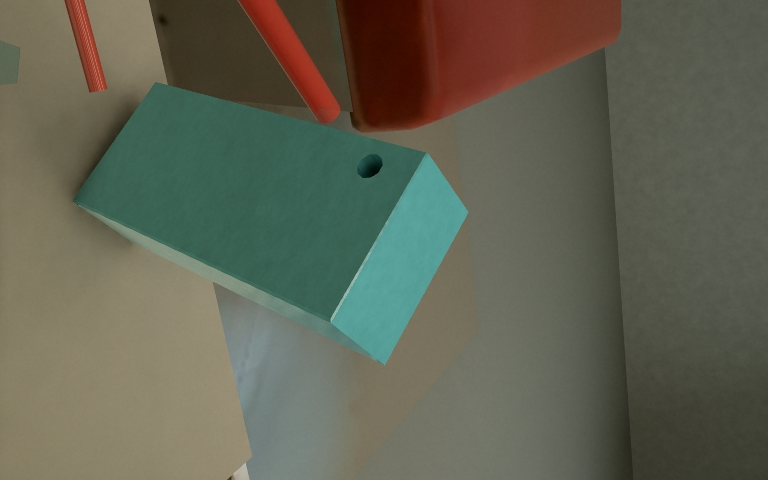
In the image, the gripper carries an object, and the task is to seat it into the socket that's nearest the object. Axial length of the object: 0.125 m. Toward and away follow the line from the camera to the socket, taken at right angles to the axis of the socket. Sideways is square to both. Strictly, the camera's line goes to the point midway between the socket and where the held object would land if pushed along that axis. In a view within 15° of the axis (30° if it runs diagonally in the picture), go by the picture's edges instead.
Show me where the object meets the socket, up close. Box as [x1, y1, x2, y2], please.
[230, 10, 470, 250]
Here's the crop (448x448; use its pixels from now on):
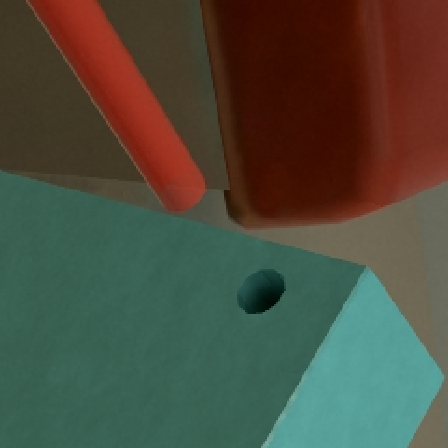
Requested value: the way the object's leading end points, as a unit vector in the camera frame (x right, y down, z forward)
[0.34, 0.49, 0.80]
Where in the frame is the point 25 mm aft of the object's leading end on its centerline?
(78, 27)
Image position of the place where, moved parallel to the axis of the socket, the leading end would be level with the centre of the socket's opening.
(287, 320)
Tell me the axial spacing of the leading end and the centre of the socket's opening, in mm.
27.0 mm
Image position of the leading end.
(183, 191)
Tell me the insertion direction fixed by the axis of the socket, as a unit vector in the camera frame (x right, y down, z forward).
[0.42, 0.46, 0.78]
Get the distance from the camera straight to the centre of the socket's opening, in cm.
18.0 cm
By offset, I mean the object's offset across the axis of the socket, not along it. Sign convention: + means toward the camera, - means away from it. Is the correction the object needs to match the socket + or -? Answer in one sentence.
The correction is -.
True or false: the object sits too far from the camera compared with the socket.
False
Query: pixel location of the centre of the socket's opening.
(260, 291)
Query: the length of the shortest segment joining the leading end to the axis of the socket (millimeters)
6.8 mm
